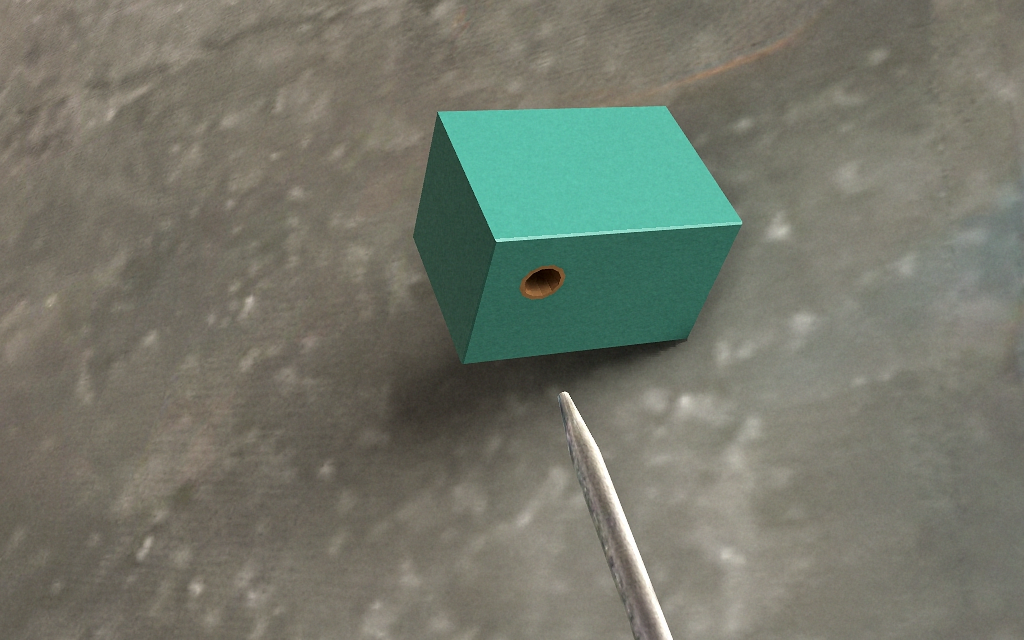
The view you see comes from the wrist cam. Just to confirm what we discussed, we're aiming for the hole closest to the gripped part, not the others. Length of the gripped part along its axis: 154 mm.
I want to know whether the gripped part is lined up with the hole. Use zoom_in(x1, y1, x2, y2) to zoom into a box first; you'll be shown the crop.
zoom_in(390, 200, 720, 530)
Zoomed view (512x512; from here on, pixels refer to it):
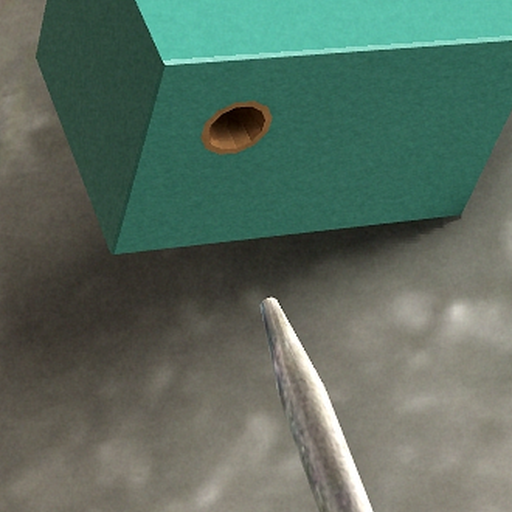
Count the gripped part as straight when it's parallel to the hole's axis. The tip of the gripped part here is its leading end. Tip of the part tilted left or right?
Right
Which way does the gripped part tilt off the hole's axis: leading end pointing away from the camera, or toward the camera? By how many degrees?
Away, 8°
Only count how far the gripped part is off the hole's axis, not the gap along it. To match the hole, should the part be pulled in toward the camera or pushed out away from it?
Pushed out
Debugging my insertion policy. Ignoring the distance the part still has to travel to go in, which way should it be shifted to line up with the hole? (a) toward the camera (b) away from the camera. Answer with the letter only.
b
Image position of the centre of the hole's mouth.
(236, 128)
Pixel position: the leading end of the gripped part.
(268, 303)
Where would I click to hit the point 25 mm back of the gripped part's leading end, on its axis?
(333, 477)
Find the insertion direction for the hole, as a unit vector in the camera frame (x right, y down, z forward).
[-0.32, -0.73, 0.61]
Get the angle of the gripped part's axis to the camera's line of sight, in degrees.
49°
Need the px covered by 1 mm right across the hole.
8.1
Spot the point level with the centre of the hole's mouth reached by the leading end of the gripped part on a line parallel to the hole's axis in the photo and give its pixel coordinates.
(193, 135)
